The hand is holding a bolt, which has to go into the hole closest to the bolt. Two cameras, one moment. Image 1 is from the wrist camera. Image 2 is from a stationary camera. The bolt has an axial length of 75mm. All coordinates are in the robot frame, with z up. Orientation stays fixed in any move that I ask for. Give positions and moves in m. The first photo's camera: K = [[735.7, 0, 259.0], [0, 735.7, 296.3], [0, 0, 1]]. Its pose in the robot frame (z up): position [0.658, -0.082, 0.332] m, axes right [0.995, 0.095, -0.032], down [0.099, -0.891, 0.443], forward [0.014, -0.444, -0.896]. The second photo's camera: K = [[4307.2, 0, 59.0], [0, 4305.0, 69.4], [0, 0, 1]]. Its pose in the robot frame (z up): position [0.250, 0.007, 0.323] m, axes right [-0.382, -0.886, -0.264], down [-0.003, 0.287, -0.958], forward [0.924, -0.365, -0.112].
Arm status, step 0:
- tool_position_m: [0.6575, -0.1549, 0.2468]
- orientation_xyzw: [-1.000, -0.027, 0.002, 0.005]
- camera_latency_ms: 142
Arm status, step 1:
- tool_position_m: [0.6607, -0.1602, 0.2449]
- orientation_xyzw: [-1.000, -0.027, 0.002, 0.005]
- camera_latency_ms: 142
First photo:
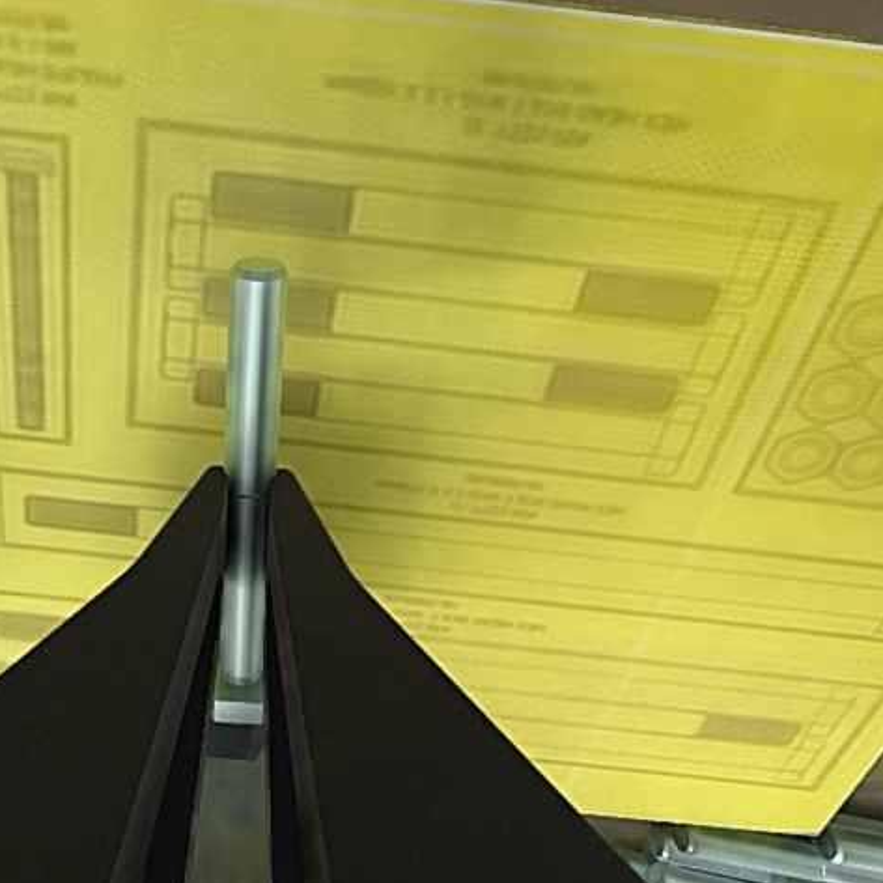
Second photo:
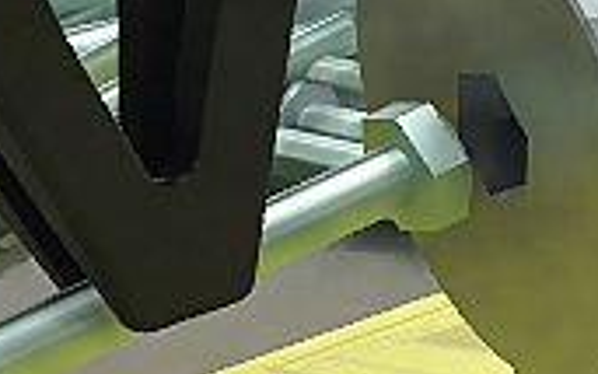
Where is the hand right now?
[0.6607, -0.1602, 0.2449]
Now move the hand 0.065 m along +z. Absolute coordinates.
[0.6607, -0.1602, 0.3099]
